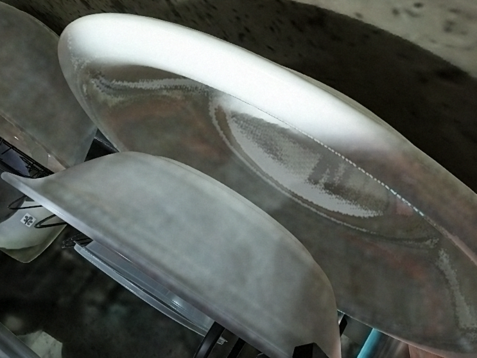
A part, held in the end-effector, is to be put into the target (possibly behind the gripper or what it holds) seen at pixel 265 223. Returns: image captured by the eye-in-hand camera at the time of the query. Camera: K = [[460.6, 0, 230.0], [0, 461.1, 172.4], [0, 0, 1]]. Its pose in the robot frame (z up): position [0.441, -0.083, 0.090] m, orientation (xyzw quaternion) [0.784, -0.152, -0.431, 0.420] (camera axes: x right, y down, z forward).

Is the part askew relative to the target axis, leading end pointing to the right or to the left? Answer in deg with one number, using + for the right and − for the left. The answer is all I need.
-0.8

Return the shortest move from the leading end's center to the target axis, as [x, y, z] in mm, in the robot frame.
[25.5, -0.6, 0.0]

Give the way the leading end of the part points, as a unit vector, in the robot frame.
[0.00, 0.02, -1.00]
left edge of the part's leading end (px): [146, 161]

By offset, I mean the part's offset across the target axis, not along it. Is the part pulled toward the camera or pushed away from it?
pushed

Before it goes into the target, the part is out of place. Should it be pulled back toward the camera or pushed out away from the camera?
Pulled back
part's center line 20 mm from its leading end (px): [206, 249]

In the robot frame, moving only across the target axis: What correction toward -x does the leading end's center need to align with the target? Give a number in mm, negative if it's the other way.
-25.5
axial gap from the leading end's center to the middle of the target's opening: 2.2 mm
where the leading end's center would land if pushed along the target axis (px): [231, 211]
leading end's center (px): [229, 215]
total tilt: 0.9°
